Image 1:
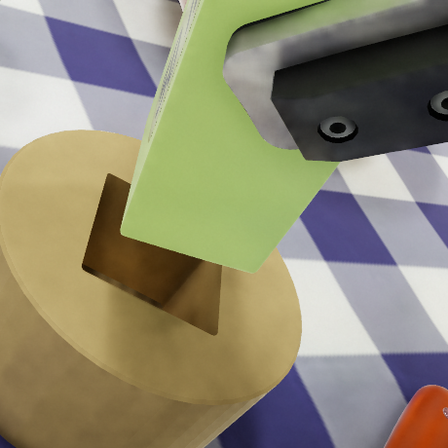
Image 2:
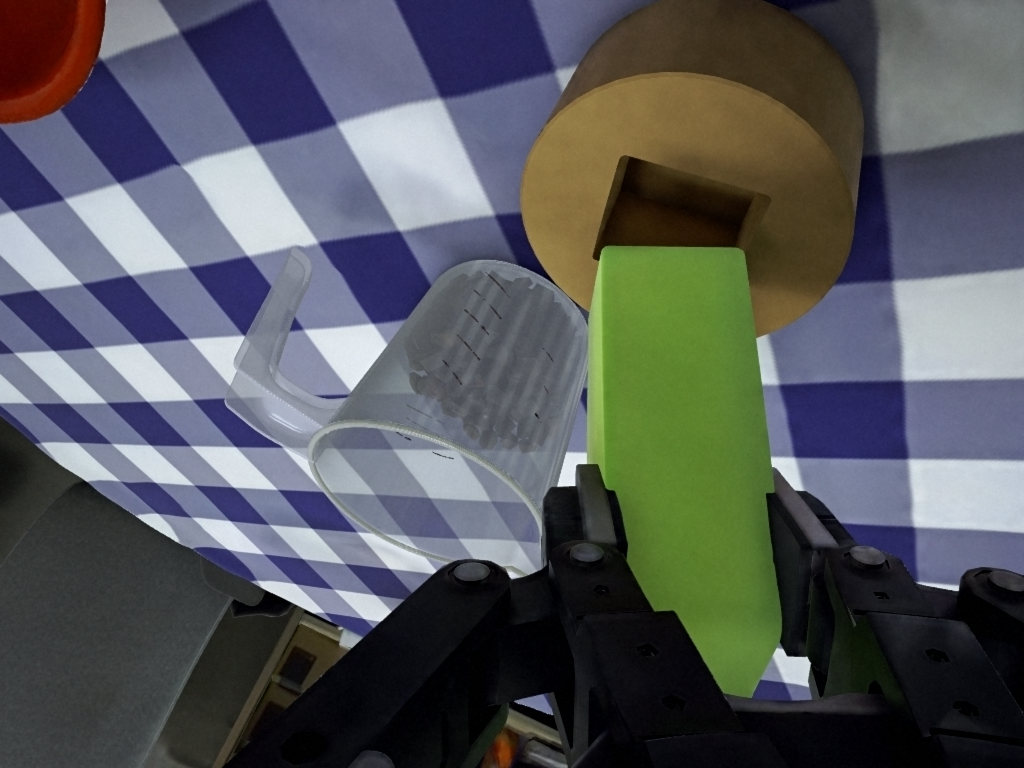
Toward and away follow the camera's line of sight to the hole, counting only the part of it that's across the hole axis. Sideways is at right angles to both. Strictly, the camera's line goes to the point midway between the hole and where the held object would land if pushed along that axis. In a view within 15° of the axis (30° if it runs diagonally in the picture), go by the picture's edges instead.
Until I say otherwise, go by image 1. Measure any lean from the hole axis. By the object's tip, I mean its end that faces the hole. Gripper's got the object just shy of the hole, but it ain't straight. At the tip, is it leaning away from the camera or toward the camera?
Away
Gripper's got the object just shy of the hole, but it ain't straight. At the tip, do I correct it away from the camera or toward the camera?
Toward
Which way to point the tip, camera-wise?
Toward the camera.
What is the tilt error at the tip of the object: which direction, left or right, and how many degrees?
Right, 6.2°
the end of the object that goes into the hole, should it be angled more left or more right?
left
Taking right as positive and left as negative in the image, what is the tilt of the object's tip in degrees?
6.2°
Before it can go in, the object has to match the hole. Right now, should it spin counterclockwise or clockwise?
clockwise
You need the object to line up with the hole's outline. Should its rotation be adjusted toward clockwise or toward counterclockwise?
It should be adjusted toward clockwise.
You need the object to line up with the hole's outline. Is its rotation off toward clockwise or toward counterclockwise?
It's off toward counterclockwise.
